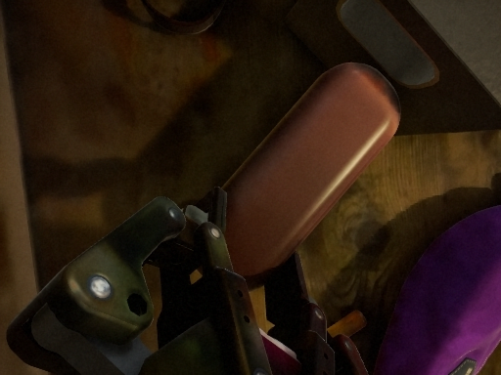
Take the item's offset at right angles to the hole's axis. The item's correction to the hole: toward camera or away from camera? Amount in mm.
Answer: Toward camera, 25 mm.
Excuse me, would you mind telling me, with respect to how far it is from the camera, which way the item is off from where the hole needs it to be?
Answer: Too far from the camera
